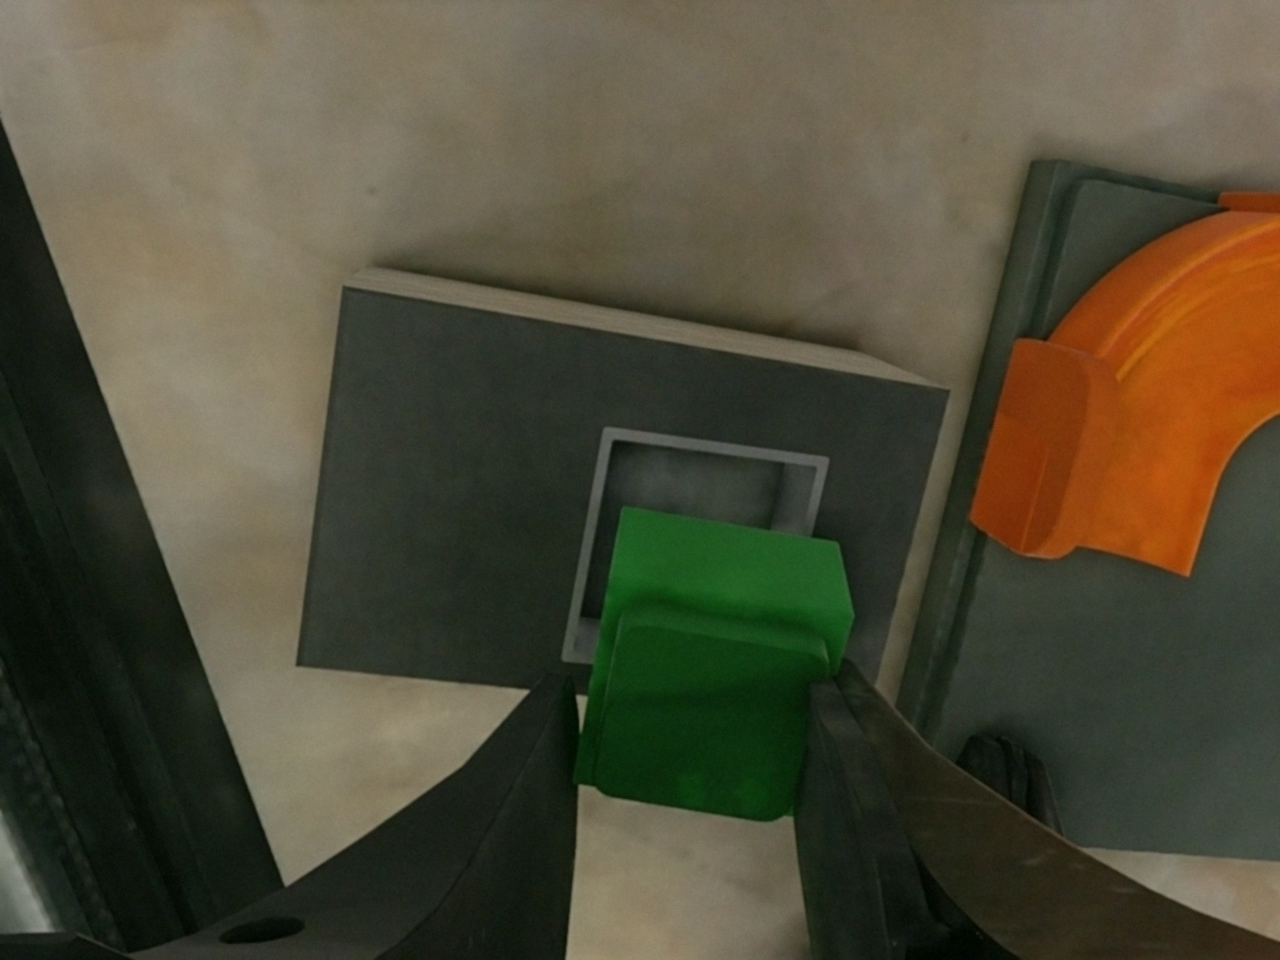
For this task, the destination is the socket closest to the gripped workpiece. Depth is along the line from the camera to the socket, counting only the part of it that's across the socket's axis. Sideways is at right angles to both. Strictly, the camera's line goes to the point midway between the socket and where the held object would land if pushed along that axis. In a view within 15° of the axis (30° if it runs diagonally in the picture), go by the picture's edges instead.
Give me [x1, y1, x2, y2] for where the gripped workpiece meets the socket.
[420, 370, 940, 890]
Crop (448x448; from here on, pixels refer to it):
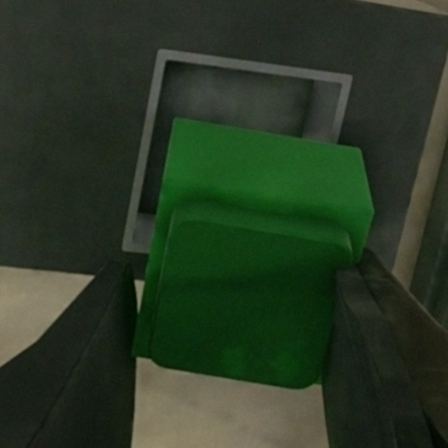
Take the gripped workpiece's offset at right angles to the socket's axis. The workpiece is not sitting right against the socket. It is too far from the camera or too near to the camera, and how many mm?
Too far from the camera, by 5.5 mm.
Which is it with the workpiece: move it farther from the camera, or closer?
Move it closer to the camera, 5.5 mm.
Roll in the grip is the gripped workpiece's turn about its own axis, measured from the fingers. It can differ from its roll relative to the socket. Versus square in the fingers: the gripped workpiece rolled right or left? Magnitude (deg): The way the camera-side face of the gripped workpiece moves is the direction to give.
right, 13.0°
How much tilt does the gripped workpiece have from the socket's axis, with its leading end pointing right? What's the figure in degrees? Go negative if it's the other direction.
14.9
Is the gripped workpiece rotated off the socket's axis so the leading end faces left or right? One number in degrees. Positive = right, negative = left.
14.9
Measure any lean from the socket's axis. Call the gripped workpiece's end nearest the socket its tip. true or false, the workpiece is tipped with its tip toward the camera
true
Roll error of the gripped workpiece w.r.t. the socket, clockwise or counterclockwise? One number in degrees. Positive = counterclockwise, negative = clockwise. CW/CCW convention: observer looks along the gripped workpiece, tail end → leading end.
1.6
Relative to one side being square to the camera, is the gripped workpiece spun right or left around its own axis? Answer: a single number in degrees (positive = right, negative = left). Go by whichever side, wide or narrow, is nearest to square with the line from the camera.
12.3
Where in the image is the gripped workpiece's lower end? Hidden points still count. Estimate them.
(247, 215)
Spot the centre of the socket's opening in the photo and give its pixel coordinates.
(236, 163)
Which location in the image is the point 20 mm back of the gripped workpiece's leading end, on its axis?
(249, 289)
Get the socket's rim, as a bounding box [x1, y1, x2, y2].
[131, 56, 342, 261]
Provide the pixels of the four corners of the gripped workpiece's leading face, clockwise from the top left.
(174, 113), (360, 145), (314, 308), (144, 279)
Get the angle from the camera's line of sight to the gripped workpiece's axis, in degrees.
31.9°
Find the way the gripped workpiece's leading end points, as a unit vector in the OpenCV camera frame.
[0.04, -0.42, 0.91]
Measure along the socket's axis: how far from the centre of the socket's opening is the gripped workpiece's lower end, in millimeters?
8.2 mm
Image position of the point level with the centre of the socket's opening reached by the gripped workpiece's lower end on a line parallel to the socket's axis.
(237, 197)
